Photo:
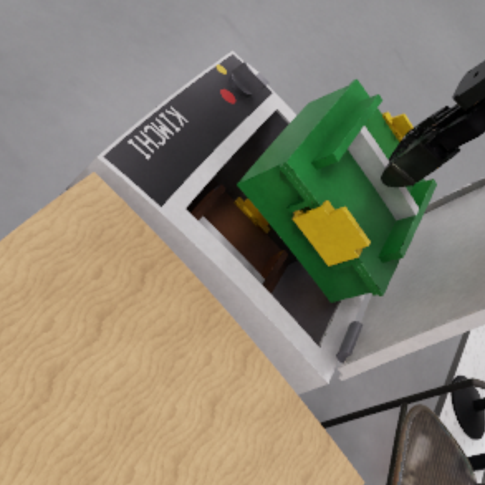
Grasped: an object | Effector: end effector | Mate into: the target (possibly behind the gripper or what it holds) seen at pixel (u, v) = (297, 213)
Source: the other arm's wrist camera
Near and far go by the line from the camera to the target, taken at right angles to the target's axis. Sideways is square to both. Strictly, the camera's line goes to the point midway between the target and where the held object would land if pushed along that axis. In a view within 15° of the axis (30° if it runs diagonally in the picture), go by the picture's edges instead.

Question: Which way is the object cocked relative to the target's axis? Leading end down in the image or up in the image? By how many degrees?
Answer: up, 7°
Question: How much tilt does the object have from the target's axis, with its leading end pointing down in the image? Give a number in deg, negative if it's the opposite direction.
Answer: -7
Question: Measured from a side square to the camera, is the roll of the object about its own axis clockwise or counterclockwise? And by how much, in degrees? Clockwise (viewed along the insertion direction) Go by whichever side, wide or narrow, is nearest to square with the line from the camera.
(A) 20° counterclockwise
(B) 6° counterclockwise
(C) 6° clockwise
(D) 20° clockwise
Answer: A
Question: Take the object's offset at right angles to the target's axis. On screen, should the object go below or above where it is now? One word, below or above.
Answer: below
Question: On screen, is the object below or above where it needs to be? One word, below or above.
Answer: above
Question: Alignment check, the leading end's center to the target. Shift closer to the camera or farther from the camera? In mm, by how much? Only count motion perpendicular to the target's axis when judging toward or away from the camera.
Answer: Unclear from this view: somewhere between 24.0 mm closer and 9.0 mm closer. I'd look again from closer, or from another side.
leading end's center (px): (319, 195)
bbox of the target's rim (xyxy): [184, 108, 376, 348]
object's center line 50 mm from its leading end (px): (361, 180)
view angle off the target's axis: 60°
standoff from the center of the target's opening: 21.4 mm
